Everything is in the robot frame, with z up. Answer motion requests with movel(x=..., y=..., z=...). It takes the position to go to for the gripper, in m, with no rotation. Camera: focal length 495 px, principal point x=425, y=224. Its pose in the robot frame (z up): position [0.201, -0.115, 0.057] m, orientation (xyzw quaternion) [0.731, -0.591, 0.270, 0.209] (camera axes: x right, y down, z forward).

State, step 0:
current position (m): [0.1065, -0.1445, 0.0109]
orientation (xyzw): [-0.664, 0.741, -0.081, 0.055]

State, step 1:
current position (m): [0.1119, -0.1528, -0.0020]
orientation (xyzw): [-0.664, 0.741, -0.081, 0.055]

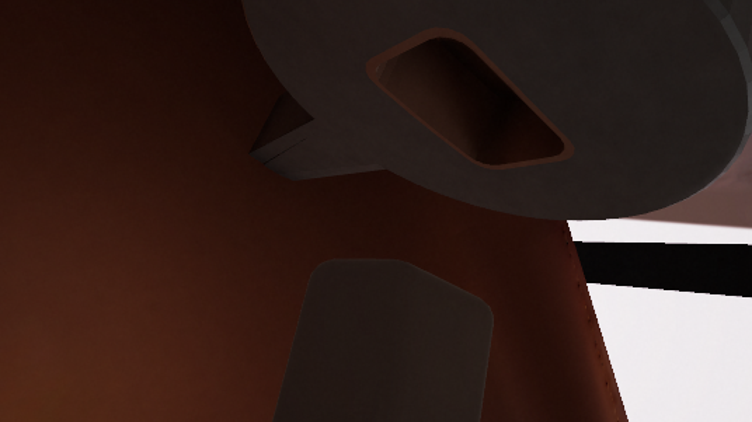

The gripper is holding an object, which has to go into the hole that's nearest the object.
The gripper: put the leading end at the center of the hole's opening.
movel(x=0.1398, y=-0.1558, z=0.0024)

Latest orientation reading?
[-0.664, 0.741, -0.081, 0.055]

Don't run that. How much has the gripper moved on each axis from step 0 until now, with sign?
[0.0054, -0.0083, -0.0129]

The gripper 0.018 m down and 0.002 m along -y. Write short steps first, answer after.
Now at [0.1119, -0.1528, -0.0020]
Move by [0.0000, -0.0020, -0.0180]
x: 0.1119 + 0.0000 = 0.1119
y: -0.1528 - 0.0020 = -0.1548
z: -0.0020 - 0.0180 = -0.0200
Final answer: movel(x=0.1119, y=-0.1548, z=-0.0200)
